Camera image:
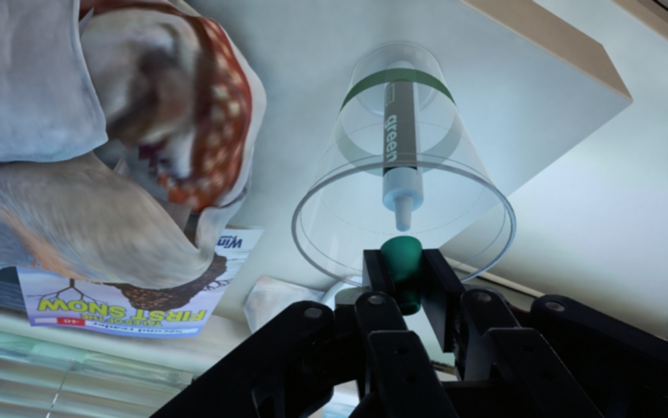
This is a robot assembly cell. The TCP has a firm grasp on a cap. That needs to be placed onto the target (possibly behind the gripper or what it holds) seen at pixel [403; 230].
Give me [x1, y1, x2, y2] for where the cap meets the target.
[310, 190, 450, 330]
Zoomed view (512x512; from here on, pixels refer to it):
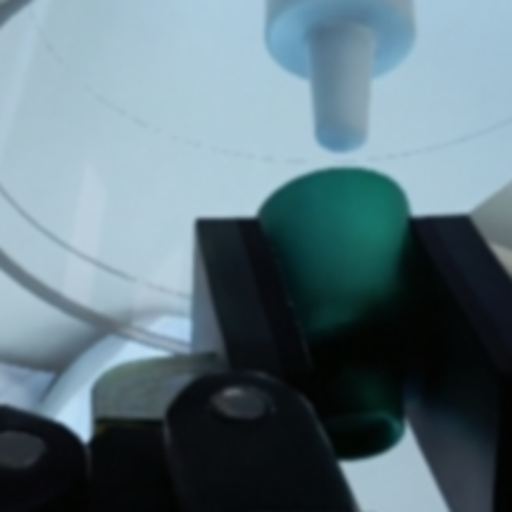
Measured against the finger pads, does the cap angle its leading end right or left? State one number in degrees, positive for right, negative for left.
2
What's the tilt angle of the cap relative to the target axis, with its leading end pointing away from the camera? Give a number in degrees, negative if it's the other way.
4
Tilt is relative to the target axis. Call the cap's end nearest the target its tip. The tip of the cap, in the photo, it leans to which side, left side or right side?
left
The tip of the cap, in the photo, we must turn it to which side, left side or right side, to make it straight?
right
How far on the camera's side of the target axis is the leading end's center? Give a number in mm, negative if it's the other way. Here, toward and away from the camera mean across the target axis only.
-0.9
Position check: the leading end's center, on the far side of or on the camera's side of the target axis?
Far side
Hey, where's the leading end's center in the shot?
(329, 214)
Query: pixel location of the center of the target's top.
(342, 147)
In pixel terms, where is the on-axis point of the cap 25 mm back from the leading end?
(352, 414)
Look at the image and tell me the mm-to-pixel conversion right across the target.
9.0
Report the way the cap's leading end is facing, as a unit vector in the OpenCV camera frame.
[0.01, -0.73, 0.69]
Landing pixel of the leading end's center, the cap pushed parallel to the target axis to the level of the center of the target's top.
(327, 152)
